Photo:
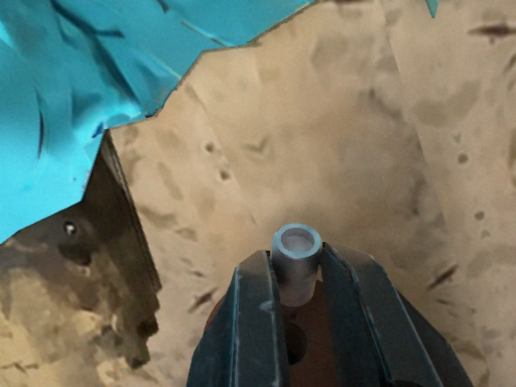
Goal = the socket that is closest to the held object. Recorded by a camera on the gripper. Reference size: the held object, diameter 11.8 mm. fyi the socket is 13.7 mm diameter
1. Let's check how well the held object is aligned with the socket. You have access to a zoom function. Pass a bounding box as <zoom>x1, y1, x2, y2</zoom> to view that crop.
<zoom>150, 167, 370, 387</zoom>
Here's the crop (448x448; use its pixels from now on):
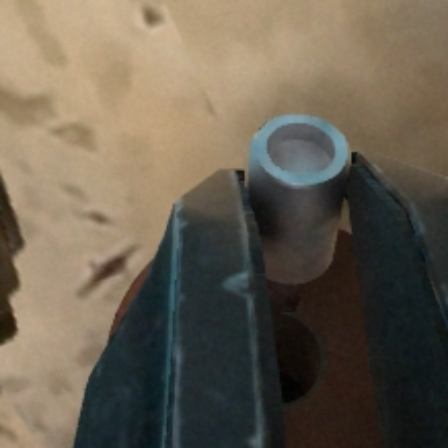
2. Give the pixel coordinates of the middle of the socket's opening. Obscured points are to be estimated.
(274,356)
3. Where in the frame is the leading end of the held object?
(280,310)
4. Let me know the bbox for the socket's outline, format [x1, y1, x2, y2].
[227, 312, 321, 404]
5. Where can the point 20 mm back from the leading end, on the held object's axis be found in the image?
(291,226)
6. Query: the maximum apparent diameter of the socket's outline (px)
95 px
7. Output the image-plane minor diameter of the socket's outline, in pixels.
89 px
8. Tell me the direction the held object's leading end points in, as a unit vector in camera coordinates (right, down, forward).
[-0.02, 0.74, 0.67]
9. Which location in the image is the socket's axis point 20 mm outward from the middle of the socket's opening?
(281,290)
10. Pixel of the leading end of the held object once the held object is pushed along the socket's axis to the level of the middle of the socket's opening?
(278,330)
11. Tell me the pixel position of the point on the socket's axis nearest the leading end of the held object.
(276,337)
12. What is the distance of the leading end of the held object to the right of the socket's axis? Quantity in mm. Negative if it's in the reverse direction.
0.2
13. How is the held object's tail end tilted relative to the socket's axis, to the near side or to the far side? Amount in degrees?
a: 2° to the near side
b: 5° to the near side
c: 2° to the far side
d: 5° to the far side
d
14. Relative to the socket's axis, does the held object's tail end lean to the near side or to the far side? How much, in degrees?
far side, 5°
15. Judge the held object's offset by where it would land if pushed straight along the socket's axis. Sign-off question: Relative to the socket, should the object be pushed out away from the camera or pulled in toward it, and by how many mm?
In toward the camera, 4.1 mm
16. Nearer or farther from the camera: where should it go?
nearer
